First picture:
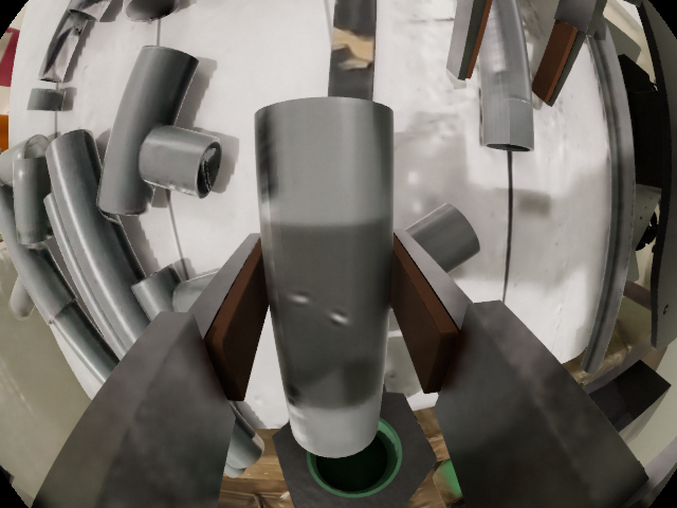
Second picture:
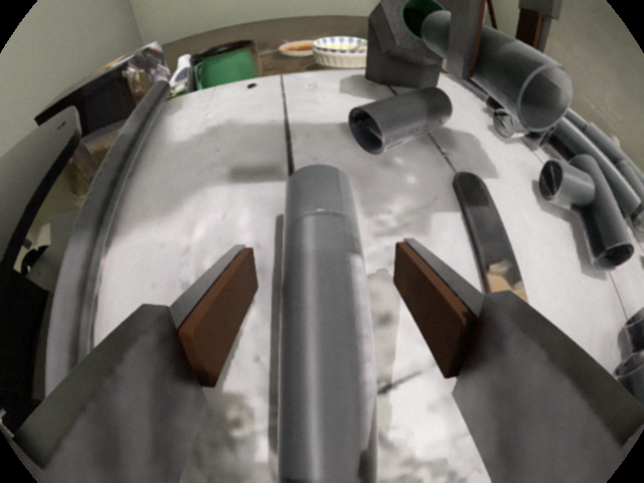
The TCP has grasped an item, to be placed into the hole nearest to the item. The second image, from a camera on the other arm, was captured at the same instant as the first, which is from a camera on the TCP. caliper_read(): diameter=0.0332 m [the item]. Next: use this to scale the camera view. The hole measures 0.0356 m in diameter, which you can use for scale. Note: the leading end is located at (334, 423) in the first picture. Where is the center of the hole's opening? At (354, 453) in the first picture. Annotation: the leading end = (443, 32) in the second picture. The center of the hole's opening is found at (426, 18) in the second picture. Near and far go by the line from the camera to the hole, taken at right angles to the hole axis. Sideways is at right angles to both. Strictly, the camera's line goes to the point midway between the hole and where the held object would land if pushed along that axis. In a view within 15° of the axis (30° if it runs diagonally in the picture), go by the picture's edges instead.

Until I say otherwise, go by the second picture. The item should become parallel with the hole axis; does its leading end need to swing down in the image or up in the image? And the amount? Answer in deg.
Down, 20 deg
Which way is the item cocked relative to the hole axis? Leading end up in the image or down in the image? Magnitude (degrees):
Up, 20 deg
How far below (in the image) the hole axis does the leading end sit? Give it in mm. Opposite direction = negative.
+14
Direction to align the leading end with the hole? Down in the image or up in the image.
Up
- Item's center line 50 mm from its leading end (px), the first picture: (329, 314)
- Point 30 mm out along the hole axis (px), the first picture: (359, 444)
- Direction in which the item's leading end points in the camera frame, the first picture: [0.02, 0.95, 0.31]
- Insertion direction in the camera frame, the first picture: [0.01, 0.73, 0.68]
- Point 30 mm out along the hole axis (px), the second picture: (446, 8)
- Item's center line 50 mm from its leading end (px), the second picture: (482, 53)
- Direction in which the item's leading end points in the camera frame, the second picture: [-0.06, -0.83, 0.55]
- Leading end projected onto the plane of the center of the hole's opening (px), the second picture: (436, 34)
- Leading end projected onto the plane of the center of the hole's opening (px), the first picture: (335, 428)
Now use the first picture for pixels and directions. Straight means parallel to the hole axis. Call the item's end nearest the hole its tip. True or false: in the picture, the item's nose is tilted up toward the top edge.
False
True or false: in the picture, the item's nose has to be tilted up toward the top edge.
True
